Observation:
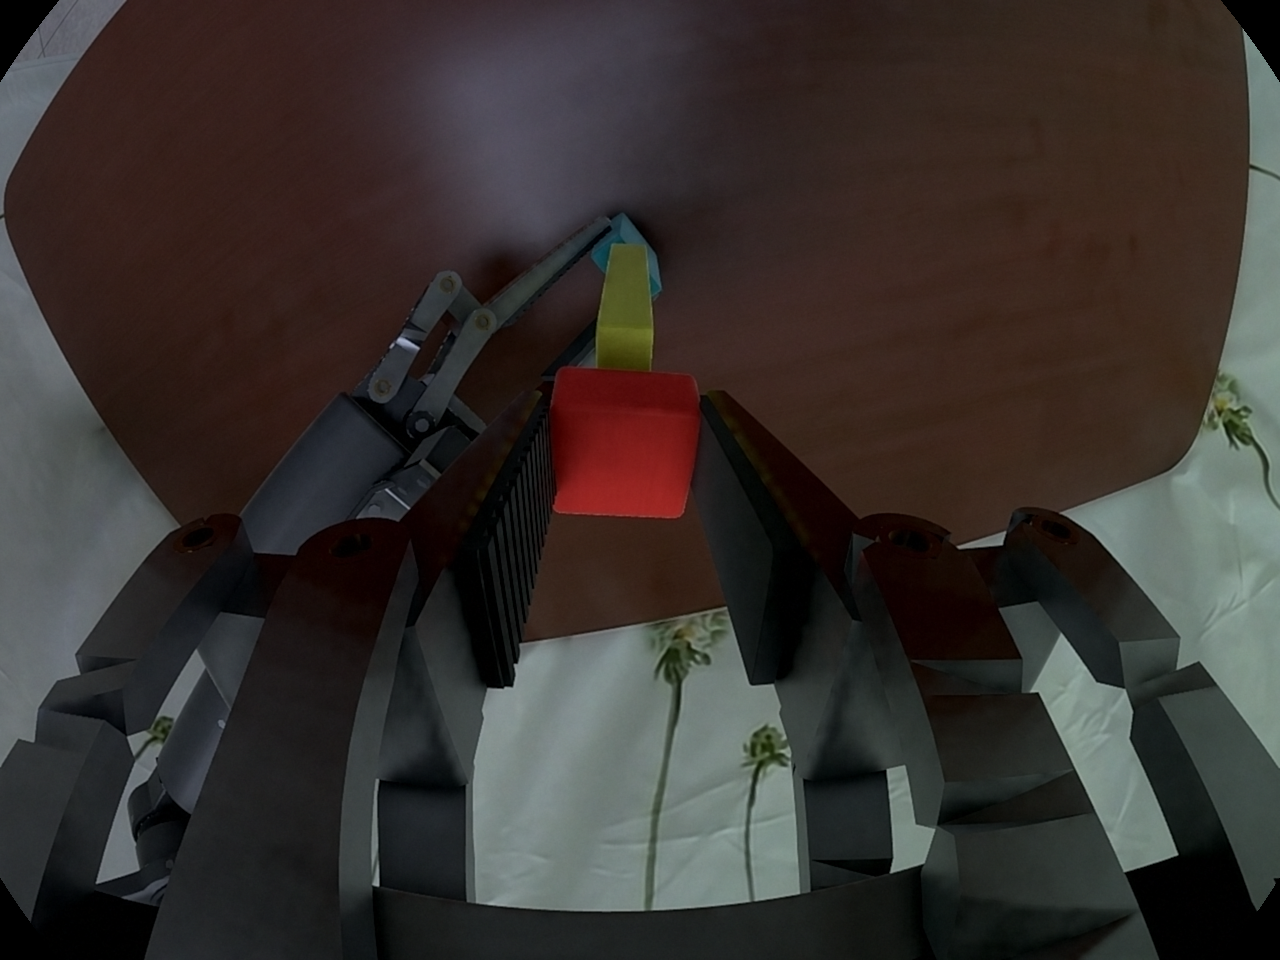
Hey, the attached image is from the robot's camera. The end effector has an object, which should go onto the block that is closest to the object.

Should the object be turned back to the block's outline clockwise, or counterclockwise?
counterclockwise
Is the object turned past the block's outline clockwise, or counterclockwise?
clockwise
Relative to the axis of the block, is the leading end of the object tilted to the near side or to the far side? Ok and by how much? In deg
4.7 degrees to the near side
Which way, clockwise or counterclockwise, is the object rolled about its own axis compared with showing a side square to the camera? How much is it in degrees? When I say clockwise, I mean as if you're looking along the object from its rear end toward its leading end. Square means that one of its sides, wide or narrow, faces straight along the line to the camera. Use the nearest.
4.9 degrees clockwise
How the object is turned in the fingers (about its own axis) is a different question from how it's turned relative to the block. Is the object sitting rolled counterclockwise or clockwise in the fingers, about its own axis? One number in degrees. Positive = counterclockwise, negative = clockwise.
-4.4
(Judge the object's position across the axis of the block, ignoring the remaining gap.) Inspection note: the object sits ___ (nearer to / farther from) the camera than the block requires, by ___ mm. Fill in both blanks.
Farther from, 4.3 mm
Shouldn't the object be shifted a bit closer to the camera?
Yes
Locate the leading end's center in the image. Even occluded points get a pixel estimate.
[621, 423]
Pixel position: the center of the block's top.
[622, 381]
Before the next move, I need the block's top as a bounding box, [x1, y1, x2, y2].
[594, 326, 654, 430]
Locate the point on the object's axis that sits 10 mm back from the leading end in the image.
[622, 452]
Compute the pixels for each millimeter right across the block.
4.1
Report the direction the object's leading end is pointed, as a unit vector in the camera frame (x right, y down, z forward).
[-0.03, -0.69, 0.73]
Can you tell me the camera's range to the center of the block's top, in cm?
12.6 cm
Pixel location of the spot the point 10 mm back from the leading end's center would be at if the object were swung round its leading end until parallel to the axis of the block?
[621, 449]
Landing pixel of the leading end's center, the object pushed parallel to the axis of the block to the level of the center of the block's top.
[622, 396]
